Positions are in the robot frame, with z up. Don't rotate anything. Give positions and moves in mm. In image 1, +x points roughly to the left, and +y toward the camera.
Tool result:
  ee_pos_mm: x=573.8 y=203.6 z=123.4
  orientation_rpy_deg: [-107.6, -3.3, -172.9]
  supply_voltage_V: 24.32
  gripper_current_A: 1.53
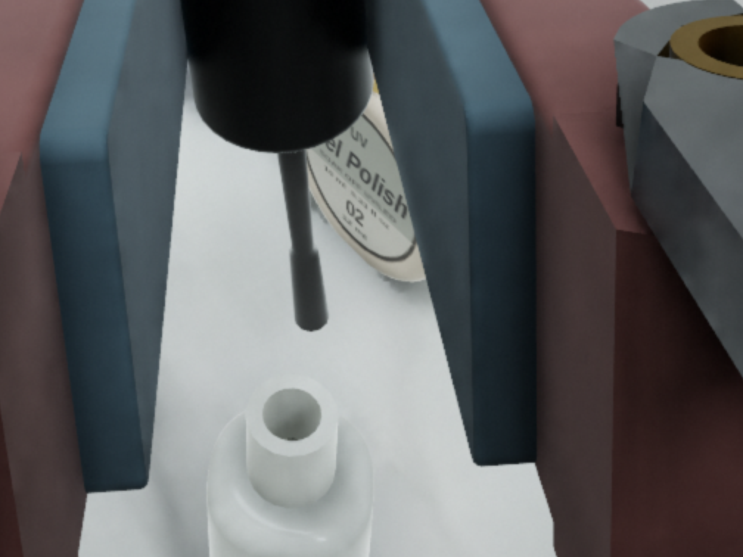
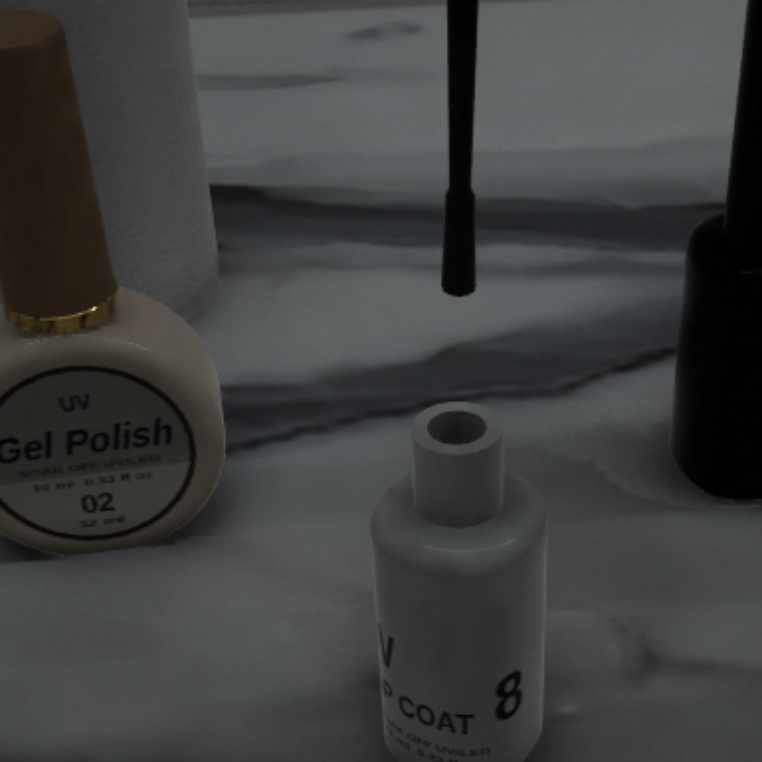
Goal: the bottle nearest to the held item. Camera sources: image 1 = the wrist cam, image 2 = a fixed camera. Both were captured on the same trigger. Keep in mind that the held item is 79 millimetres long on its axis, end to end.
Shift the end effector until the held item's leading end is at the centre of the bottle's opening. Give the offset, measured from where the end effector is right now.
x=2.0 y=0.5 z=-18.0
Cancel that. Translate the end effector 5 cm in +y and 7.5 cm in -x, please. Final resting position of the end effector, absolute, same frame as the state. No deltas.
x=498.8 y=253.6 z=123.4
